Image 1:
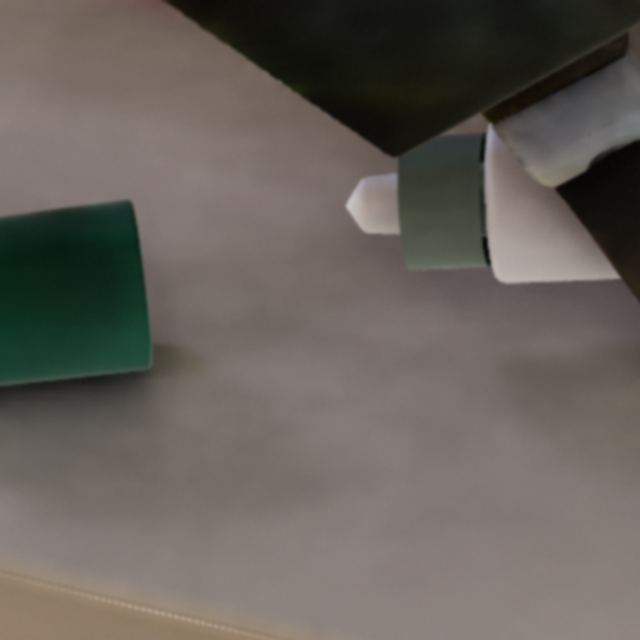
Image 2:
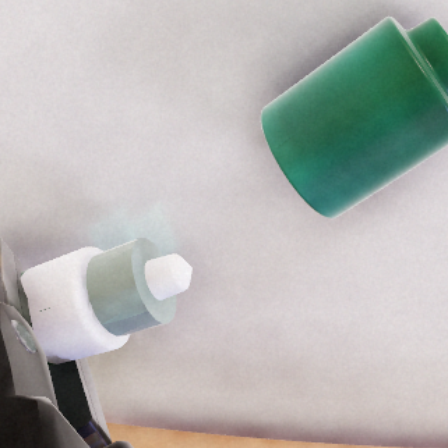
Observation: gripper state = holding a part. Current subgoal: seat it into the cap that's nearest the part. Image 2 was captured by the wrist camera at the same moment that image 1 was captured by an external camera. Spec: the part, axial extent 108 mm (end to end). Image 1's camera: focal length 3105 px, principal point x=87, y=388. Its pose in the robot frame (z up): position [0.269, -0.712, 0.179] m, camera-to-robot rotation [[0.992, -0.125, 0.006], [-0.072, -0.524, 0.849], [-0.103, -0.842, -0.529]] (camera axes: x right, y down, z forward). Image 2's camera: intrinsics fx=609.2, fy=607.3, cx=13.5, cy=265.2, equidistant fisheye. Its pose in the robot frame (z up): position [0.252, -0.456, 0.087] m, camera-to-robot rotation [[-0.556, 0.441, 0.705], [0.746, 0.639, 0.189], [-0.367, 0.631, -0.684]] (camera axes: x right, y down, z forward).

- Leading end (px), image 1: x=345, y=206
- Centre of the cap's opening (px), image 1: x=142, y=283
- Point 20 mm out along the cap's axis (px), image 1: x=325, y=261
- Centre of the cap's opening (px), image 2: x=300, y=162
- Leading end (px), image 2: x=192, y=267
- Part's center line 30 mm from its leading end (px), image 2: x=43, y=316
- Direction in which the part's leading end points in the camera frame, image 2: [0.74, -0.29, -0.60]
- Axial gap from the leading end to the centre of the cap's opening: 23 mm
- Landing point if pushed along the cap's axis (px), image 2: x=311, y=194
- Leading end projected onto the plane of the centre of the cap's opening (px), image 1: x=135, y=231
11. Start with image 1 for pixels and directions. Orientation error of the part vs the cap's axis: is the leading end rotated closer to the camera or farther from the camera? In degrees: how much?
Farther, 14°
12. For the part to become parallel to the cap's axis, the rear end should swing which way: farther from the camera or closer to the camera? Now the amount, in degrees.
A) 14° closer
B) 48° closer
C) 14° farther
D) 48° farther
C
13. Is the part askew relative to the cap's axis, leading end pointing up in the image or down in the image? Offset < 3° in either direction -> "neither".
Up
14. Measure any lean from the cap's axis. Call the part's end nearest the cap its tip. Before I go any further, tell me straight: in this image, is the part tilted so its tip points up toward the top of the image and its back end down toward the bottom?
Yes
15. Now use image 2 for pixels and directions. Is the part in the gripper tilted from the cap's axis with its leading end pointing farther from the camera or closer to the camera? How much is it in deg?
Farther, 9°
